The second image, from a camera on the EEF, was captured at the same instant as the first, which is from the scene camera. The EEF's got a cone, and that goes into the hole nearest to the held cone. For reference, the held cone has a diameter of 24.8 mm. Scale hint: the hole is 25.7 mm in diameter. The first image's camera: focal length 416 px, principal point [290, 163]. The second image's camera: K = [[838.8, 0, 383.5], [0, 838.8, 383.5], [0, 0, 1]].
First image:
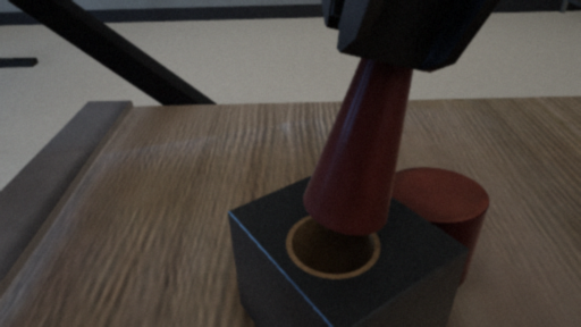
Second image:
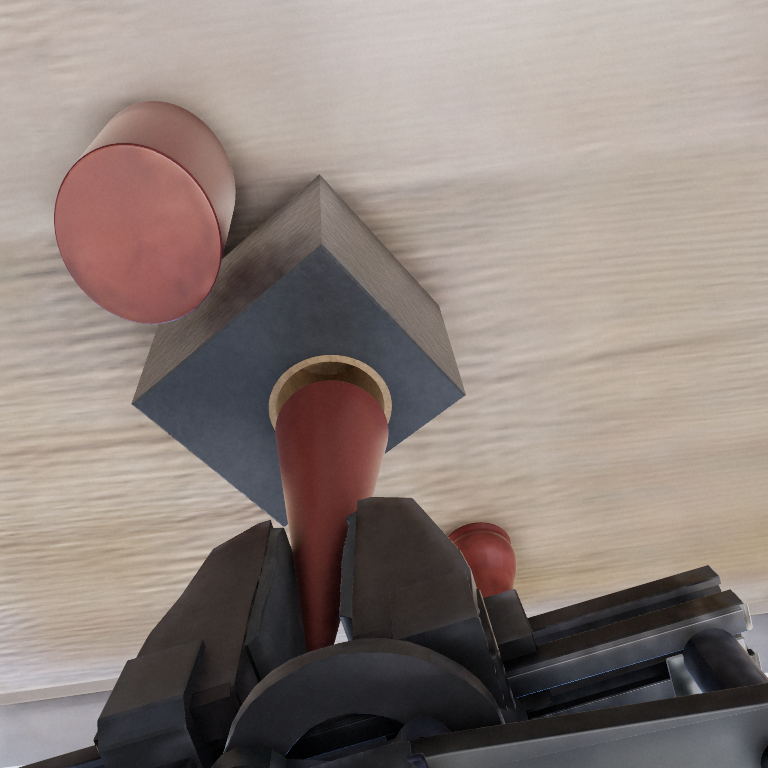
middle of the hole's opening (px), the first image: [332, 242]
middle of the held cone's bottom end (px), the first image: [344, 206]
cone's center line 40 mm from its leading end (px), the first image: [383, 76]
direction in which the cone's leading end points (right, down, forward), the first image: [-0.16, 0.83, 0.53]
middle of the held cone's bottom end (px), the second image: [332, 432]
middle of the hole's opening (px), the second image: [330, 408]
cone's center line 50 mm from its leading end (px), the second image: [324, 555]
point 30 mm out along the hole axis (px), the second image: [333, 487]
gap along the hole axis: 14.4 mm
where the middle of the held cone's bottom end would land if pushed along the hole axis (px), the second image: [330, 397]
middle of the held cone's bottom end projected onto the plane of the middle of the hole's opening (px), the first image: [342, 243]

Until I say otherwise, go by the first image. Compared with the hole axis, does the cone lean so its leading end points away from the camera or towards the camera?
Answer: towards

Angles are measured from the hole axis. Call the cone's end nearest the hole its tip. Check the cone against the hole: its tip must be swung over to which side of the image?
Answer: Right

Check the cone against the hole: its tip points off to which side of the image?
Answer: Left

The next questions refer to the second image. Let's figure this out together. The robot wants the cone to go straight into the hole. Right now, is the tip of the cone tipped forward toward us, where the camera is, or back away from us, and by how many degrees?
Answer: Back away from us, 10.5 degrees.

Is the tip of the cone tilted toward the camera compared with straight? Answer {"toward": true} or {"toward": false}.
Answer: {"toward": false}
